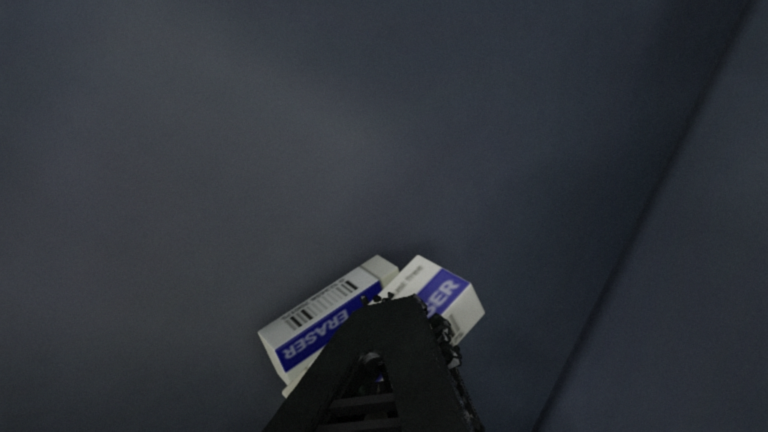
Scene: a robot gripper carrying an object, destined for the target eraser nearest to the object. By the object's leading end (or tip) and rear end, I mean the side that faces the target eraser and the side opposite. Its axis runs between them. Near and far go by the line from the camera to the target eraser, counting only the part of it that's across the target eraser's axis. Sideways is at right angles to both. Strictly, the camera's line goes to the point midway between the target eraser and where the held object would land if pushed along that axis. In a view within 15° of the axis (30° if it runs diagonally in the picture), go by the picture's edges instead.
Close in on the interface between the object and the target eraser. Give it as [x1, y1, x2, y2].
[80, 12, 500, 432]
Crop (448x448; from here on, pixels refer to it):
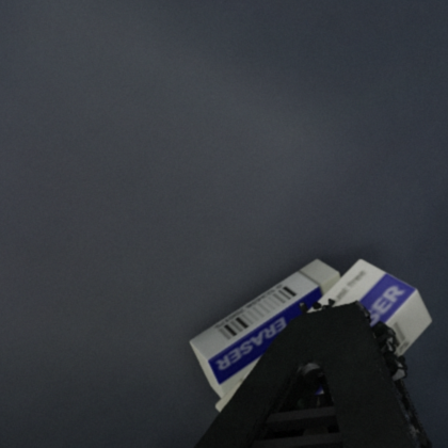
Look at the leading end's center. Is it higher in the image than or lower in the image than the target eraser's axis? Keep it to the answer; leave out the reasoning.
higher
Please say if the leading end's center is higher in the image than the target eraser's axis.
yes
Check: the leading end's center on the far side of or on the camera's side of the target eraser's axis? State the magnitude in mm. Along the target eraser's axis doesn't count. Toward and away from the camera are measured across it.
20.8 mm to the camera's side
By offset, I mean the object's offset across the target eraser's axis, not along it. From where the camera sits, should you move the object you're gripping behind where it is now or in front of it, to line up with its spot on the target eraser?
Behind
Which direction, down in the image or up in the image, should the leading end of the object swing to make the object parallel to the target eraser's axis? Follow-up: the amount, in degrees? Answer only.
1.1° up
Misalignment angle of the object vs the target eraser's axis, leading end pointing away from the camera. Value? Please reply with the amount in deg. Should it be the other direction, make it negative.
-1.3
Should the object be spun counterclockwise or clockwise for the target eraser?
Clockwise
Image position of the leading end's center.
(301, 342)
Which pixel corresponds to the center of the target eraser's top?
(286, 338)
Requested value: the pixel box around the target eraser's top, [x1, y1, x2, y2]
[205, 270, 353, 408]
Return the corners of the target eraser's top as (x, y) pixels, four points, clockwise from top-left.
(205, 360), (340, 270), (353, 319), (228, 408)
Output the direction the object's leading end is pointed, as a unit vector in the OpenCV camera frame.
[-0.61, -0.30, 0.74]
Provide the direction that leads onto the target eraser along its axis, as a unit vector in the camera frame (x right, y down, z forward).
[-0.58, -0.30, 0.75]
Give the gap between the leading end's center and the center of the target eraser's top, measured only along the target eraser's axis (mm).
25.5
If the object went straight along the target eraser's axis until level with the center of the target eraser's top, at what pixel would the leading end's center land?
(242, 293)
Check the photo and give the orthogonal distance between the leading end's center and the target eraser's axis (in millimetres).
20.8
